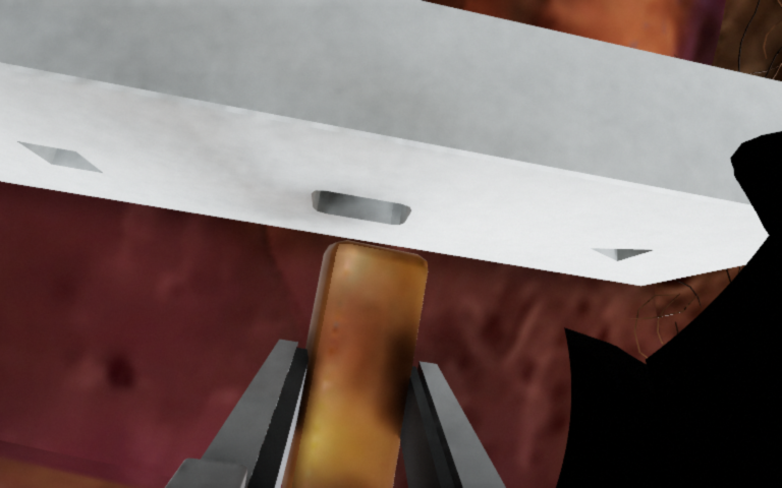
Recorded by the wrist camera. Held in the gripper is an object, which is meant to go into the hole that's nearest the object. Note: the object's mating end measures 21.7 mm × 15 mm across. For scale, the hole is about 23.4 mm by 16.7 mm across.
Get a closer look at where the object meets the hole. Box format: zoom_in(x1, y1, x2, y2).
zoom_in(120, 38, 570, 488)
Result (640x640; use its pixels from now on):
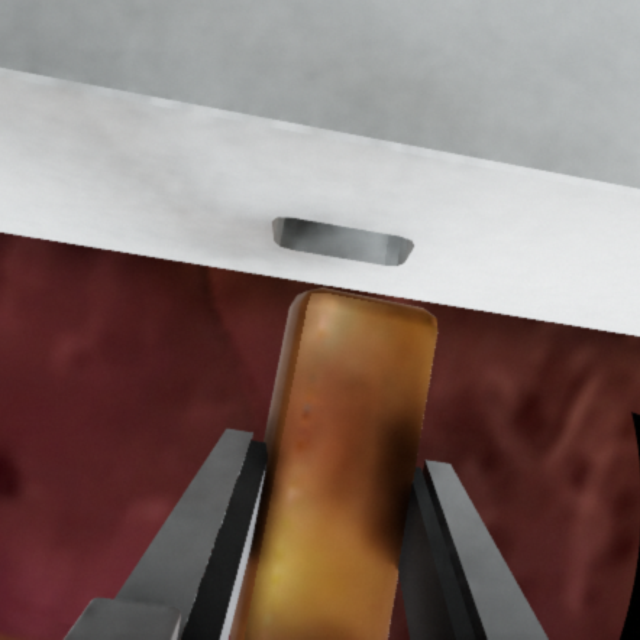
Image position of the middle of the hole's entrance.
(342, 243)
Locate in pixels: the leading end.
(366, 299)
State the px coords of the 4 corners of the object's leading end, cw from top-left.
(294, 289), (310, 282), (443, 310), (411, 313)
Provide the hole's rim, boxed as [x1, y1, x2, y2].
[270, 213, 418, 268]
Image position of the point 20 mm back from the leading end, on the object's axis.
(343, 428)
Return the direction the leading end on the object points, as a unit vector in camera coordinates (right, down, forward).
[0.17, -0.98, 0.12]
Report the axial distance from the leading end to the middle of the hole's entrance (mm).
10.6 mm
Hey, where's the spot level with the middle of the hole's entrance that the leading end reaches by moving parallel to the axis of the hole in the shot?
(375, 236)
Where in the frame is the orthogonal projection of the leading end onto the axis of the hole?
(332, 303)
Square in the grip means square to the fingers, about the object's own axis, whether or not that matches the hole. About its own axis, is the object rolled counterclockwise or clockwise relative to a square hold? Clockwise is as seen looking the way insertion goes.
clockwise
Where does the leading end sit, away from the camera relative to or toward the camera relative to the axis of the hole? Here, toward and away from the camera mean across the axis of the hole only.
toward
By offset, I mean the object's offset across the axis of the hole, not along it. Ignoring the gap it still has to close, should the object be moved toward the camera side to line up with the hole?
No
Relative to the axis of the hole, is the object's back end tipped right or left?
left
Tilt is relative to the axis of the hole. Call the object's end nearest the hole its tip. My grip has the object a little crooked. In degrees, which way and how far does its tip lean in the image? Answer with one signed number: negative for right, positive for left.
-2°
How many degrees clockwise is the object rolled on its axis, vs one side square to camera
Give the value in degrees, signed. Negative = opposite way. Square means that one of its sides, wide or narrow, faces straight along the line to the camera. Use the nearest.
15
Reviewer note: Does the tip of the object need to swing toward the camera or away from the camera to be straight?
The tip needs to swing 8° away from the camera.
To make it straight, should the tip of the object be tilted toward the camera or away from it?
The tip should be tilted 8° away from the camera.
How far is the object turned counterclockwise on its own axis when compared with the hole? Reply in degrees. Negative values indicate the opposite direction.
-11
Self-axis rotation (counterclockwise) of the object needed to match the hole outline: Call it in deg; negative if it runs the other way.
11
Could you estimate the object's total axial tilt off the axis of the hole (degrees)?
8°
